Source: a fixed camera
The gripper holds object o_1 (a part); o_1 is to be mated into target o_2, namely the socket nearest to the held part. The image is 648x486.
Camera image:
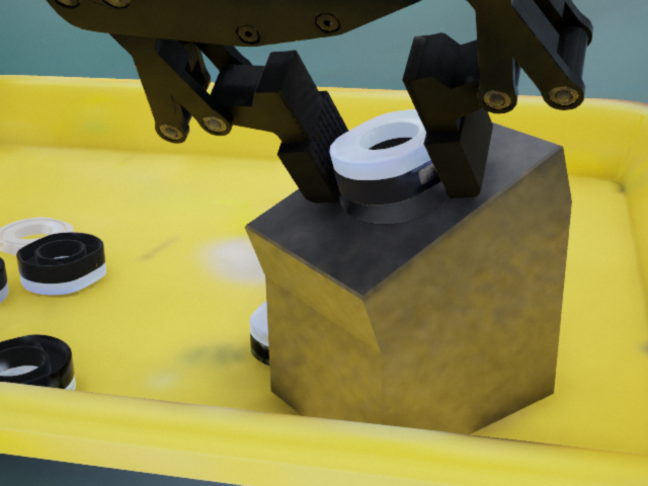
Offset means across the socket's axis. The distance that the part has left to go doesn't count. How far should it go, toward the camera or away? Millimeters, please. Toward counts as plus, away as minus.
-2.0 mm
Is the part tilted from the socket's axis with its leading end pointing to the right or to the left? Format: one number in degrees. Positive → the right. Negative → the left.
-2.0
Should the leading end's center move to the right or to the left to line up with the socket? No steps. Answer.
right
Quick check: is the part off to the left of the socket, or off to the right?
It's off to the left.
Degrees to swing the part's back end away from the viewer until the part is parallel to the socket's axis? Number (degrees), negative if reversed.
-7.8
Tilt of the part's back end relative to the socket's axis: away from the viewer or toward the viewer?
away
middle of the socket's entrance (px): [403, 181]
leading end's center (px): [398, 175]
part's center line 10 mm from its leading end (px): [388, 135]
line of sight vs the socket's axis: 56.6 degrees
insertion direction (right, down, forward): [0.28, 0.76, 0.58]
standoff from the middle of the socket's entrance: 3.5 mm
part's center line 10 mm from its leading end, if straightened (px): [387, 138]
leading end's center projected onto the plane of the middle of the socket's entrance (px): [402, 187]
